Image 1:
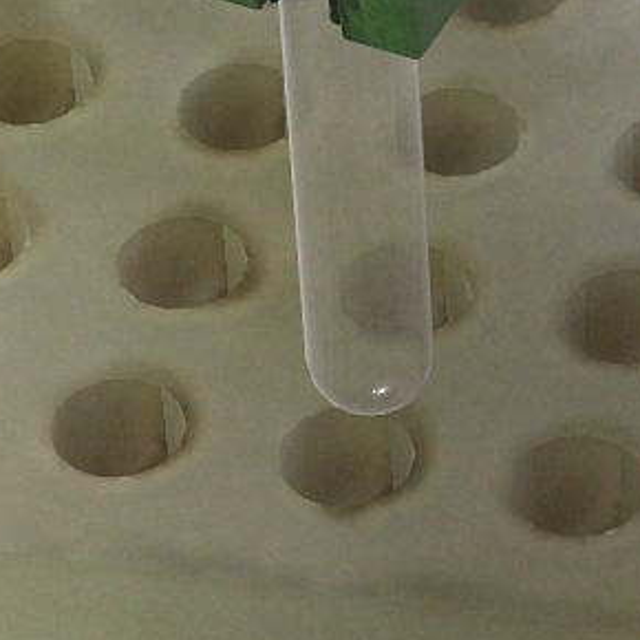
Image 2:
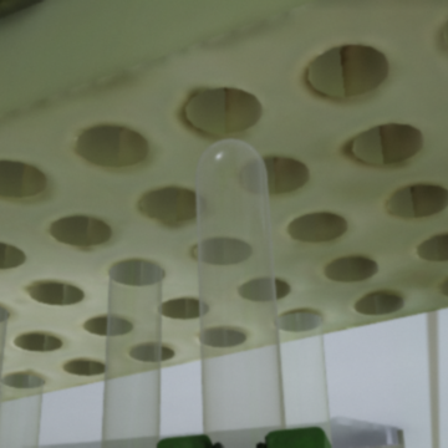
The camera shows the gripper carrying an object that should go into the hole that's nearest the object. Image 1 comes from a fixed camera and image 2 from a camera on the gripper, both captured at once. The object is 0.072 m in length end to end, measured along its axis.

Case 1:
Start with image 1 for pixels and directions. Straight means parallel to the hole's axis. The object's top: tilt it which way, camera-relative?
Toward the camera.

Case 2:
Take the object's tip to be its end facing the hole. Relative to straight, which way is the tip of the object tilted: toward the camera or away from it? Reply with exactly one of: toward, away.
toward

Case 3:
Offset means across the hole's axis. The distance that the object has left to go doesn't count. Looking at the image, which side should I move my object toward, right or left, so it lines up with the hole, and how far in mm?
Left, 2.7 mm

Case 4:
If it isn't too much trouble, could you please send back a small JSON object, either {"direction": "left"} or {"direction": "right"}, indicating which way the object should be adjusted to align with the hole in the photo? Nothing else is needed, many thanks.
{"direction": "left"}

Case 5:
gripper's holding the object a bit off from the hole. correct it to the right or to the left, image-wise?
to the left

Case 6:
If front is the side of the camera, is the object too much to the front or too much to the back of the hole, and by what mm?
Too much to the back, 4.1 mm.

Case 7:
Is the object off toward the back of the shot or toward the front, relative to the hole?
Toward the back

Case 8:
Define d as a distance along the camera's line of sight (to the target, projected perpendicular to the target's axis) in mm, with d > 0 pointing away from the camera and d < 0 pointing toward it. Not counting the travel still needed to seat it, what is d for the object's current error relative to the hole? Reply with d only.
4.1
